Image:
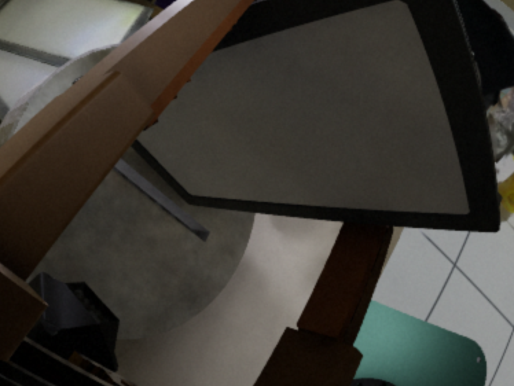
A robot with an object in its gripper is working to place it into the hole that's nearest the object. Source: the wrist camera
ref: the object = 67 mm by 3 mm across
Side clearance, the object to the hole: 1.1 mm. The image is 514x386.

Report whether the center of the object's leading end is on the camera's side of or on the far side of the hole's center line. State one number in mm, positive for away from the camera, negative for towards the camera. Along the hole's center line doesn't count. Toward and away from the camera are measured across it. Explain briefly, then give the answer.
Leading end at [136, 146], hole at [153, 193]
Gap along the axis ≈ 5.0 mm
Pushed straight in, it lands at [129, 147]
Its miss has a component of 25.2 px towards the camera
Scale that way ≈ 2.23 px/mm
Offset = 25.2 / 2.23 = 11.3 mm
So: -11.3
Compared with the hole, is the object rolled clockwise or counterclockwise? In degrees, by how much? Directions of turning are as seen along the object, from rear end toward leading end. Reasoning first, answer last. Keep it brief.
Across its leading end, its midline runs from [73, 81] to [190, 202]
Matched to the hole, that would run from [68, 86] to [193, 197]
So it's rolled about 4° clockwise
So: clockwise, 4 deg
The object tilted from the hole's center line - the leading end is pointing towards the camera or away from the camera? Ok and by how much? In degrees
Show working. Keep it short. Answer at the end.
Leading end at [136, 146]
50 mm back along its center line: [232, 140]
If it were straight, that would be at [231, 139]
The difference has a component of 1.8 px away from the camera
At about 2.72 px/mm, that's 1.8 / 2.72 = 0.7 mm
Its rear end leans asin(0.7 / 50) = 1° that way, so its leading end points towards the camera
So: towards, 1 deg
